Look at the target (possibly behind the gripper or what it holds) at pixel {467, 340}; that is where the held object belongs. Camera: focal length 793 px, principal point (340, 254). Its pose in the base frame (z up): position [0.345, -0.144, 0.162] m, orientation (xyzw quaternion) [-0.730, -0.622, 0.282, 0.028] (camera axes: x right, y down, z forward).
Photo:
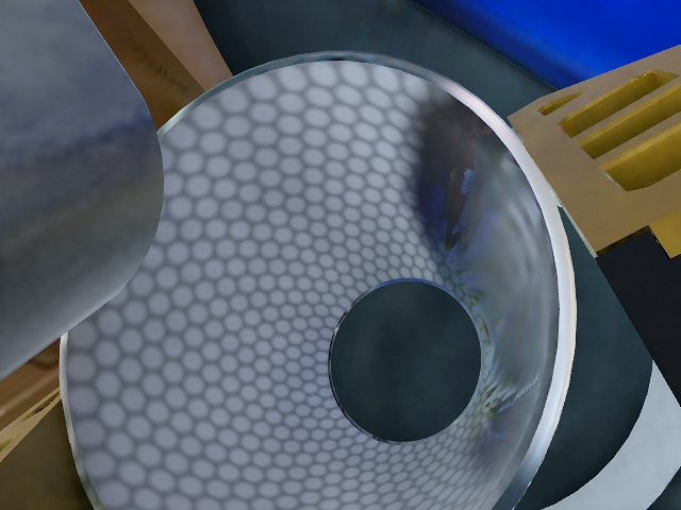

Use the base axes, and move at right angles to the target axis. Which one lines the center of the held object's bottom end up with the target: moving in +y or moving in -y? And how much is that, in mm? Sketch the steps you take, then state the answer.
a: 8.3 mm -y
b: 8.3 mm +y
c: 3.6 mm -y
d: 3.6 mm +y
Move right ≈ 7.7 mm, along [0.07, 1.00, 0.00]
Move down in the image ≈ -8.9 mm, along [1.00, -0.07, 0.00]
y: 7.7 × 1.0 + -8.9 × -0.07 = 8.3 mm
Final answer: b

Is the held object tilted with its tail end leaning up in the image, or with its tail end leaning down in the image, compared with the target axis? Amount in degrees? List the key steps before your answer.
Bottom at (402, 359)
30 mm back along its center line: (329, 333)
If it were straight, that would be at (340, 302)
The difference has a component of 28.2 px down in the image
At about 6.34 px/mm, that's 28.2 / 6.34 = 4.4 mm
Its tail end leans asin(4.4 / 30) = 8° that way, so its bottom points up in the image
Final answer: Down, 8°

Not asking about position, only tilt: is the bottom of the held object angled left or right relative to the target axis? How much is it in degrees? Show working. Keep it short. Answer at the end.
Bottom at (402, 359)
30 mm back along its center line: (329, 333)
If it were straight, that would be at (340, 302)
The difference has a component of 11.9 px left
At about 6.3 px/mm, that's 11.9 / 6.3 = 1.9 mm
Its tail end leans asin(1.9 / 30) = 4° that way, so its bottom points right
Final answer: Right, 4°

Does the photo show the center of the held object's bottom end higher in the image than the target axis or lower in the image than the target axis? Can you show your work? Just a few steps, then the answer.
Bottom at (402, 359), target at (467, 340)
Gap along the axis ≈ 19.9 mm
Pushed straight in, it lands at (433, 387)
Its miss has a component of 42.5 px down in the image
Scale that way ≈ 4.77 px/mm
Offset = 42.5 / 4.77 = 8.9 mm
Final answer: Lower

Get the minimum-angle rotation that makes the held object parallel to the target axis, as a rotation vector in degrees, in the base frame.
[-4, -8, 0]

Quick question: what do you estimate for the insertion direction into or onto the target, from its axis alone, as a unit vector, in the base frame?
[0.00, 0.00, -1.00]

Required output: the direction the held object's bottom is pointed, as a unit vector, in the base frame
[-0.14, 0.07, -0.99]

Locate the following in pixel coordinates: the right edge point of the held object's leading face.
(492, 347)

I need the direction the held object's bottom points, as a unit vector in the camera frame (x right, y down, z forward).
[0.43, 0.24, 0.87]
